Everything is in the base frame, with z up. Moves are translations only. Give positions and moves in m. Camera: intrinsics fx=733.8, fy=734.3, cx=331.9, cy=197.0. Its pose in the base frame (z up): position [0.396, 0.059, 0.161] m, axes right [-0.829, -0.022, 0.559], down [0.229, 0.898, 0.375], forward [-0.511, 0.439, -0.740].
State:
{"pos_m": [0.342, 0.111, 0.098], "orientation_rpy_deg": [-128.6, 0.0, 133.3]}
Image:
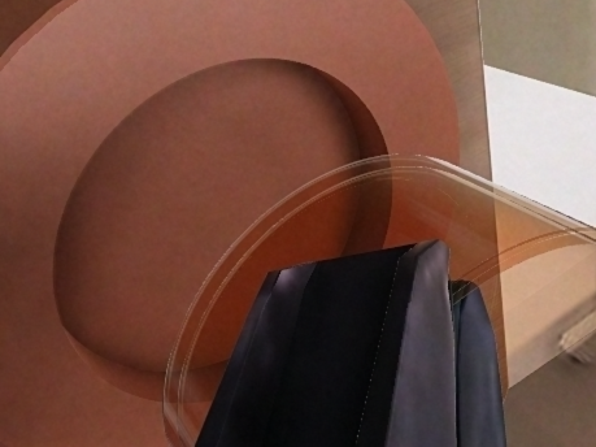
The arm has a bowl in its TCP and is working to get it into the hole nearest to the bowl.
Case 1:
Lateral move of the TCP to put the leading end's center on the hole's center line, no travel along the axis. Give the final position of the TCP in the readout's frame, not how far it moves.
[0.346, 0.105, 0.098]
